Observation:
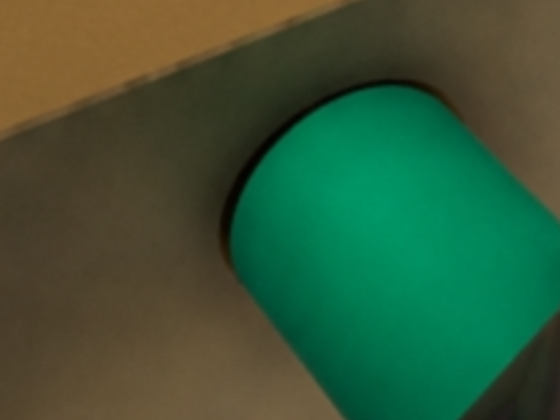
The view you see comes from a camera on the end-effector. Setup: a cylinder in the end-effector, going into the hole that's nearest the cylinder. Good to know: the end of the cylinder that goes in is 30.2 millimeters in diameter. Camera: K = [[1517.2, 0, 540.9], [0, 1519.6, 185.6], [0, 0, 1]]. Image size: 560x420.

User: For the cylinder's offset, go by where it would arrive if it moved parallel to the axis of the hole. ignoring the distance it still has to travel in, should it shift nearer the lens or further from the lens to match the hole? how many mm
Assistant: further from the lens, 2.2 mm
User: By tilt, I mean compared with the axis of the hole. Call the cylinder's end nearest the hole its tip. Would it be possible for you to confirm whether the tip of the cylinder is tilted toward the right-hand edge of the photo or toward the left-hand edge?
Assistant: It is tilted toward the left-hand edge.
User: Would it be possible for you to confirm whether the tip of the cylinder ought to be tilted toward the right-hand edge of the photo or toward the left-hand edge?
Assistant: It ought to be tilted toward the right-hand edge.
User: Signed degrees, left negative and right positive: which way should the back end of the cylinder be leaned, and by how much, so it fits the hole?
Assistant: -4°
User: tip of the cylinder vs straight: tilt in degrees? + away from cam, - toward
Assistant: +2°
